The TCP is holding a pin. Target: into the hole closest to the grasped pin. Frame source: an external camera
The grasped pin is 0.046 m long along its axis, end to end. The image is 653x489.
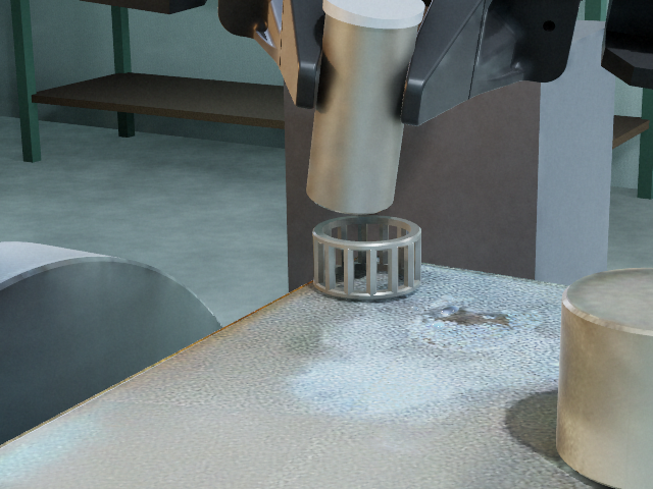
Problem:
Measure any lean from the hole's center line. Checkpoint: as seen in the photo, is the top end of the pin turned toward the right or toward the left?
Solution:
right

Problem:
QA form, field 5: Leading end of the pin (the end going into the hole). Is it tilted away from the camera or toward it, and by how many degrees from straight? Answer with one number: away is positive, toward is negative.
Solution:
9.6°

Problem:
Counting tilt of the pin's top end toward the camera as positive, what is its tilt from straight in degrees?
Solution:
9.6°

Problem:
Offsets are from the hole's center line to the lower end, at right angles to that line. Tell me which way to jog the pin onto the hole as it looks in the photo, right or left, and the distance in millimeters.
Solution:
Right, 4 millimeters
